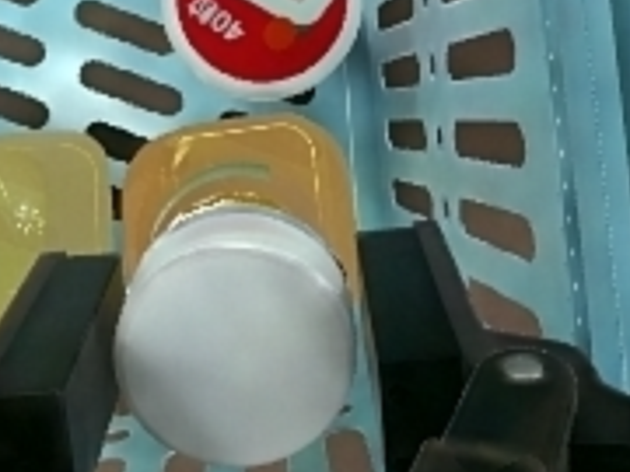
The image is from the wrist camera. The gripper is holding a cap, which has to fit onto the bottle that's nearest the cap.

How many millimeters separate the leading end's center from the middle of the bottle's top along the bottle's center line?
Hard to tell when looking along the axis: about 0 to 13 mm. A look from the side would settle it.

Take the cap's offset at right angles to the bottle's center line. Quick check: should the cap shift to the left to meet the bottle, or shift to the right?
It should shift to the left.

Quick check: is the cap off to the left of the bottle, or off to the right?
It's off to the right.

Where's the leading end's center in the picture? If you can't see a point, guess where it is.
(240, 310)

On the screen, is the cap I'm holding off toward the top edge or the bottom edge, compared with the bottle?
bottom

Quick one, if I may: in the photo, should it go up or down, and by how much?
Up, 1.8 mm

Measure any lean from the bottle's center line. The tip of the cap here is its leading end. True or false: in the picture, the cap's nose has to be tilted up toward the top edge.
False

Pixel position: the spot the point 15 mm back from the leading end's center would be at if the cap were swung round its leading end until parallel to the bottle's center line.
(238, 332)

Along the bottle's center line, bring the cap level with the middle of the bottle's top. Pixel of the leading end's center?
(241, 302)

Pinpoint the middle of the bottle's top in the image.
(233, 291)

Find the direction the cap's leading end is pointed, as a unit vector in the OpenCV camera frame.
[-0.02, -0.17, 0.98]

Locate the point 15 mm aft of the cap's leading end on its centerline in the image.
(235, 354)
